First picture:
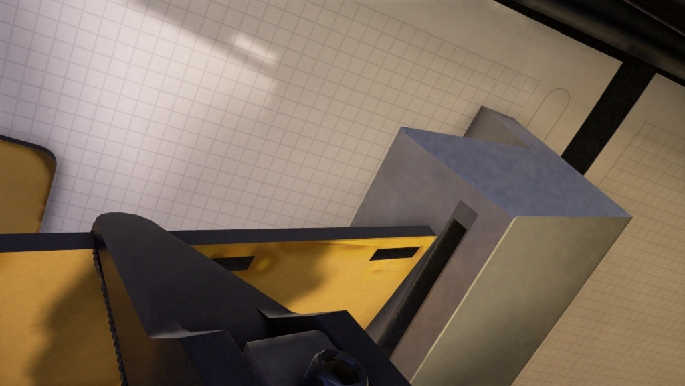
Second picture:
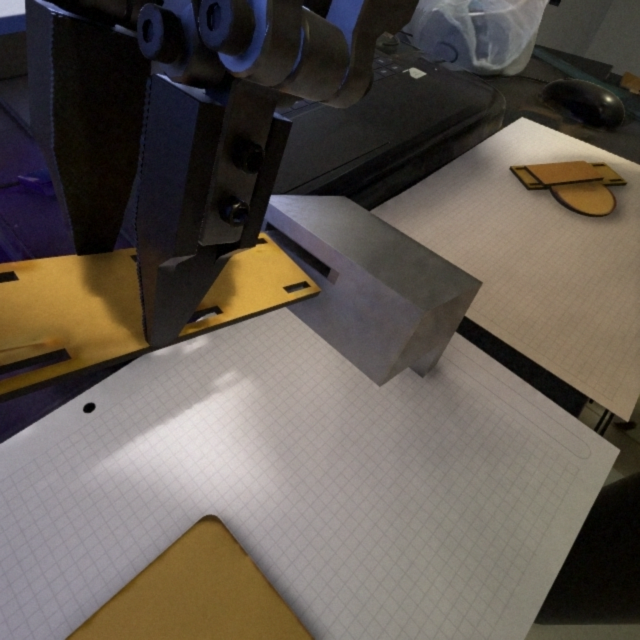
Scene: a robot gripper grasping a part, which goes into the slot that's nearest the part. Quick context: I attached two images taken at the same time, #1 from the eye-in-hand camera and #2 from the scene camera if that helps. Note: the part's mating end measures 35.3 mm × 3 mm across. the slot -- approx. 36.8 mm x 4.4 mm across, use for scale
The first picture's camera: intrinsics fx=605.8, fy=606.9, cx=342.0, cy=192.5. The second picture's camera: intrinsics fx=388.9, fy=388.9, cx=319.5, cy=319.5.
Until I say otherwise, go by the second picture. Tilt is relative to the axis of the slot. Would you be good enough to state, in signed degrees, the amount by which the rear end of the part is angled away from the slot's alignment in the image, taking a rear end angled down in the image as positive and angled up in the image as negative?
+2°
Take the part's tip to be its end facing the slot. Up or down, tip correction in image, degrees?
Down 2°
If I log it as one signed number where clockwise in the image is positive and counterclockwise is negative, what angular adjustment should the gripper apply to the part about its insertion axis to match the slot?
-9°
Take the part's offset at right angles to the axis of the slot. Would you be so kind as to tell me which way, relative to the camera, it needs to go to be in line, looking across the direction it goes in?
Toward the camera
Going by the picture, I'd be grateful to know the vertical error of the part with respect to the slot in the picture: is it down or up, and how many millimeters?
Down, 5 mm
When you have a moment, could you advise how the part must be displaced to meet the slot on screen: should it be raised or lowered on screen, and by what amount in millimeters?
Raised, 5 mm
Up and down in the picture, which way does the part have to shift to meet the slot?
Up
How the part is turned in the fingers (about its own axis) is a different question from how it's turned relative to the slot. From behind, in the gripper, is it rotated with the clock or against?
with
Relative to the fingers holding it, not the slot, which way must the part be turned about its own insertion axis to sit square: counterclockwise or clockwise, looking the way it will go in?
Counterclockwise
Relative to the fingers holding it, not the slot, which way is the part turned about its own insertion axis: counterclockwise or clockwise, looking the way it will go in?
Clockwise
